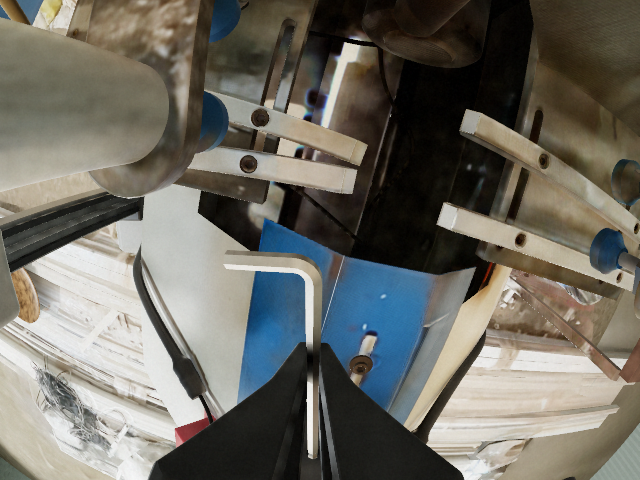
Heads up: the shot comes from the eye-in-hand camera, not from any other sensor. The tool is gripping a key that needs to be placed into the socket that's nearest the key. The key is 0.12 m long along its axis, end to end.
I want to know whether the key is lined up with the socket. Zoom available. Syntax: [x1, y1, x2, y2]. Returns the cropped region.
[280, 380, 380, 480]
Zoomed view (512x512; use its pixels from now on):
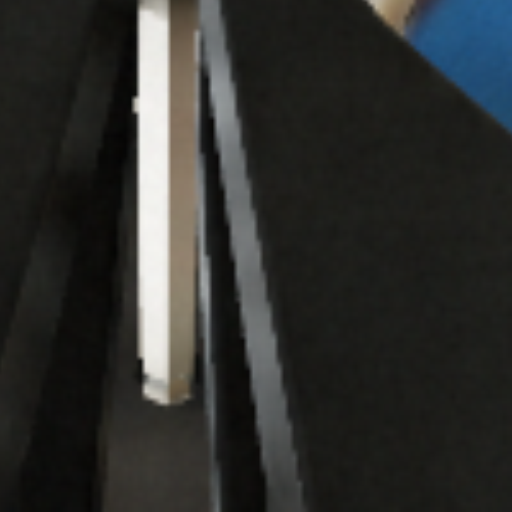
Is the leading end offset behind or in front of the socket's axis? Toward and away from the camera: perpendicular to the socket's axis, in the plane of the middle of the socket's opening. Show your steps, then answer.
Leading end at (168, 390), socket at (168, 367)
Gap along the axis ≈ 0.5 mm
Pushed straight in, it lands at (168, 393)
Its miss has a component of 25.4 px toward the viewer
Scale that way ≈ 7.39 px/mm
Offset = 25.4 / 7.39 = 3.4 mm
Final answer: In front
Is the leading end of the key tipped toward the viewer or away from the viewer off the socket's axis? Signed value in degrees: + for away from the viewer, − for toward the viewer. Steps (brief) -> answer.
If it were straight, the key would be seen about 34° from end-on
It's seen about 26° from end-on
Its tail end leans 34 - 26 = 8° toward the viewer, so its leading end points away from the viewer
Final answer: 8
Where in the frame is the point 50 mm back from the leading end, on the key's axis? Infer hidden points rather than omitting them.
(168, 129)
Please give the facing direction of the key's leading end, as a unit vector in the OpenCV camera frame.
[-0.02, 0.90, 0.43]
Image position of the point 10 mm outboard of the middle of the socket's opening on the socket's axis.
(168, 313)
